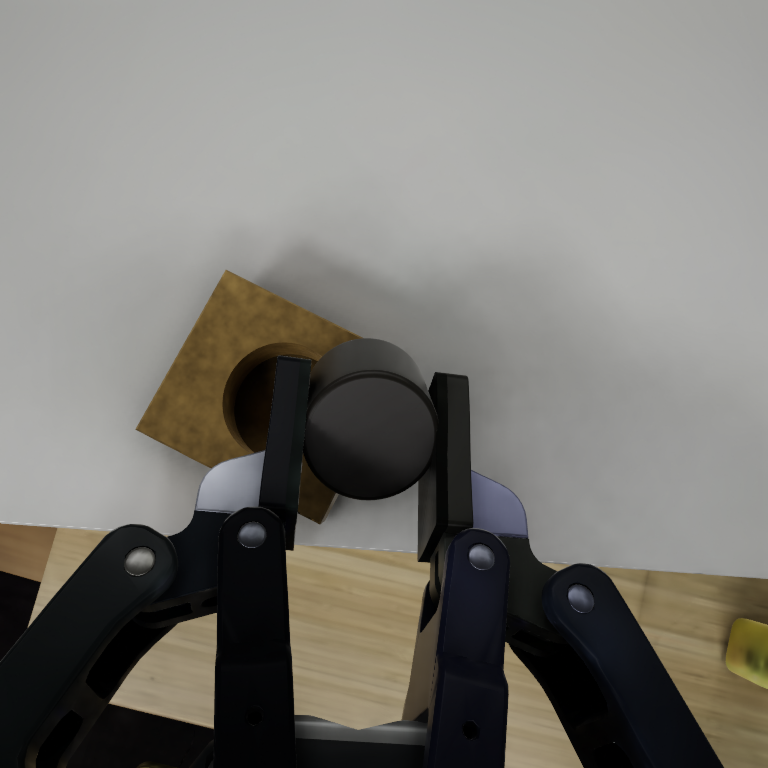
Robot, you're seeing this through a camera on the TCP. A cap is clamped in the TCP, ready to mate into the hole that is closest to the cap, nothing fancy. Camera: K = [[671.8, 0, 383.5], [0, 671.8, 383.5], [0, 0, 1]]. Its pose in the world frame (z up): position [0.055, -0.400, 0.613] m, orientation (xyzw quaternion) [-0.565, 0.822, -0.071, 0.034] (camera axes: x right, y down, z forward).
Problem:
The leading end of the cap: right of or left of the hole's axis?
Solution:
right
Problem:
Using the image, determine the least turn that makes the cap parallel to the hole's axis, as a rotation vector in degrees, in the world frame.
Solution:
[6, 25, 0]
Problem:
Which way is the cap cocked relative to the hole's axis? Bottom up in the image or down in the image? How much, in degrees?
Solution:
up, 26°
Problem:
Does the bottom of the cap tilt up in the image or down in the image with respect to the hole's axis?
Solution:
up
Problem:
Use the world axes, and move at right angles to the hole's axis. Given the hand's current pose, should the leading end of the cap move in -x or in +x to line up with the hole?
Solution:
+x
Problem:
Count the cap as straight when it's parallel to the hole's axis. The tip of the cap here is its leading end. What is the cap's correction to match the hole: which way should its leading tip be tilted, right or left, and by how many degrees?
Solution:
Right, 3 degrees
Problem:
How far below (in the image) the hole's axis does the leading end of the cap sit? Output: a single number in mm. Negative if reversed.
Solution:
1
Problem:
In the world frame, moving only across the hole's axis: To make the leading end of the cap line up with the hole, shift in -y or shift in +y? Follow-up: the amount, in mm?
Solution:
+y, 20 mm
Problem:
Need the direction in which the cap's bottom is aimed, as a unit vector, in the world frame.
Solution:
[0.43, -0.11, -0.90]
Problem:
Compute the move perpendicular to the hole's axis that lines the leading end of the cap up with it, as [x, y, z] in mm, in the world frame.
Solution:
[8.4, 20.3, 0.0]
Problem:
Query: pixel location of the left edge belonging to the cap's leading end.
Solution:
(303, 398)
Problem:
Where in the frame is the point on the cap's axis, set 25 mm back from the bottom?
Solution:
(371, 434)
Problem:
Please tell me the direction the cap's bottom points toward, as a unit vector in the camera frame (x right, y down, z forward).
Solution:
[-0.08, -0.29, 0.95]
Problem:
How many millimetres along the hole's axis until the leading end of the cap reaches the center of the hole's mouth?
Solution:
Unclear from nearly end-on: about 0 to 16 mm. A look from the side would help.
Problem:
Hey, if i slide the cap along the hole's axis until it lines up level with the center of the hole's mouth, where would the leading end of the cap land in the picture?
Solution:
(365, 403)
